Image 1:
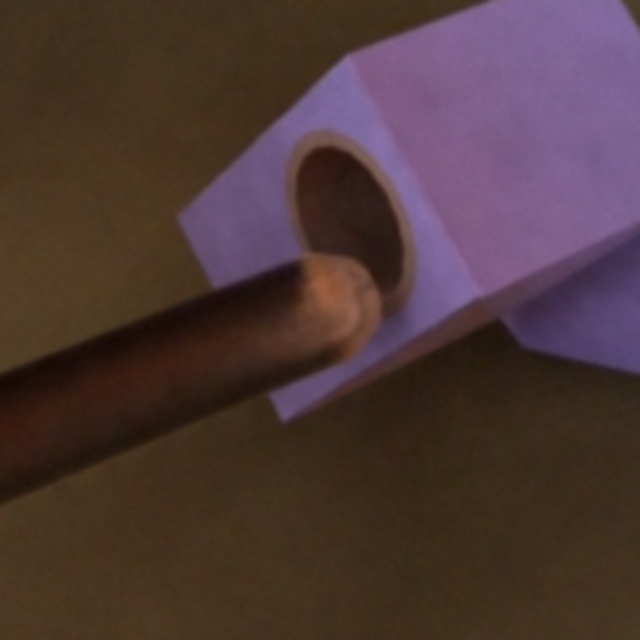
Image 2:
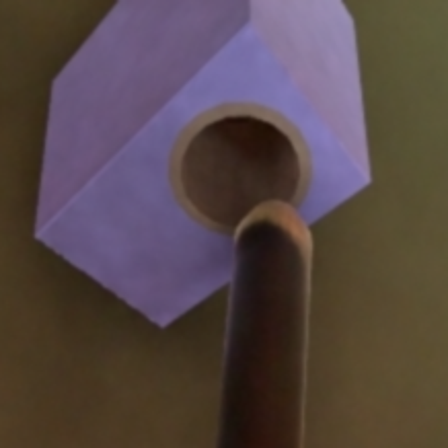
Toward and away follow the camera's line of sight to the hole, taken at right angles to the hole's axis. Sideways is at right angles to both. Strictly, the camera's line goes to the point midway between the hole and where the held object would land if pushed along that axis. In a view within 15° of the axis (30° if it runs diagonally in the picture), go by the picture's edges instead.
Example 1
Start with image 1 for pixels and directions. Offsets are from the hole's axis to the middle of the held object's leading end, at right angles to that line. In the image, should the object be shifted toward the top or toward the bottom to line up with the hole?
Toward the top
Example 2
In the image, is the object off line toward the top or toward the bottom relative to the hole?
Toward the bottom
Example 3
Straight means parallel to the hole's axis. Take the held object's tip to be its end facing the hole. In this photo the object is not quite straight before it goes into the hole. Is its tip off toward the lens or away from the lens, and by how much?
Toward the lens, 4°
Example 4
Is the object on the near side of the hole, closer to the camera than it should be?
Yes
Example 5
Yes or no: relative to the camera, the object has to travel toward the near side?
No
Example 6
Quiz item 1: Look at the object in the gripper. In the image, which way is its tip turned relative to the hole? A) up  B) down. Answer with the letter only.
B
